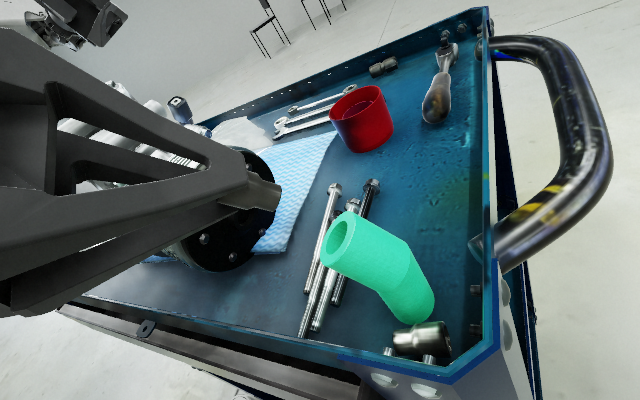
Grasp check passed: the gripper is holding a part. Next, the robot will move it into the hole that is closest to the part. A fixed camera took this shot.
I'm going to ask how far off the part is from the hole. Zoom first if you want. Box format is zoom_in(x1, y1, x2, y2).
zoom_in(210, 130, 410, 330)
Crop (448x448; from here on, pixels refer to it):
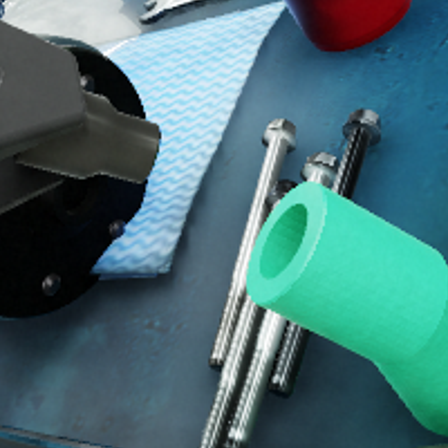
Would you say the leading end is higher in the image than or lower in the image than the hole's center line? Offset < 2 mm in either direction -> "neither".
Higher
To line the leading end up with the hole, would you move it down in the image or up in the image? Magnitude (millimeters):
Down, 3.0 mm
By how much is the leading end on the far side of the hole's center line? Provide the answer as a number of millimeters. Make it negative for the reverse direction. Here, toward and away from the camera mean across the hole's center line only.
0.5
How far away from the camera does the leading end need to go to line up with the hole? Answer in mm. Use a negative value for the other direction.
-0.5
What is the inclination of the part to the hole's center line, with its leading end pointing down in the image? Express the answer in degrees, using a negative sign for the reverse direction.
-12
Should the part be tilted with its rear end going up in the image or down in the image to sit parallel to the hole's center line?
Up
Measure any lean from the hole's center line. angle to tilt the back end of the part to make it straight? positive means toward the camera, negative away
-4°
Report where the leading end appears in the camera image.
(150, 154)
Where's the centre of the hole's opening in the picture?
(283, 240)
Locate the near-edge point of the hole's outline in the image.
(298, 249)
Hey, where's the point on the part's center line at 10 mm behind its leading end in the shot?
(102, 140)
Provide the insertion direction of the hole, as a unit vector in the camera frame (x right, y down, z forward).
[0.83, 0.47, 0.30]
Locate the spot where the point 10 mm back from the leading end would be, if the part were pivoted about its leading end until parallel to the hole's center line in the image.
(106, 130)
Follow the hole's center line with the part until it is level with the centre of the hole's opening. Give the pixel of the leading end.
(288, 227)
